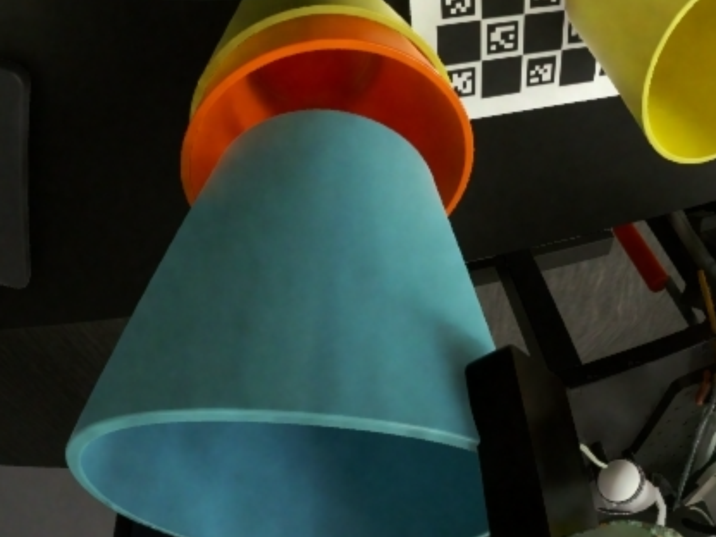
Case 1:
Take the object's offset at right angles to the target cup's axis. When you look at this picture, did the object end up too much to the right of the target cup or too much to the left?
left
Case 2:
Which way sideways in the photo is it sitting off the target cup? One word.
left
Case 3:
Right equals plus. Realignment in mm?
2.8 mm
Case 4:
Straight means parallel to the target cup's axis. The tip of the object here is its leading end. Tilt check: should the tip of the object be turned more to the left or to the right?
left
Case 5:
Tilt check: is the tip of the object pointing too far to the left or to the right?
right
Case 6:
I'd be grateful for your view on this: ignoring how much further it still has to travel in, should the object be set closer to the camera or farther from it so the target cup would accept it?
closer
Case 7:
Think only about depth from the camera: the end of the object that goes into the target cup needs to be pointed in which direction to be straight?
Toward the camera
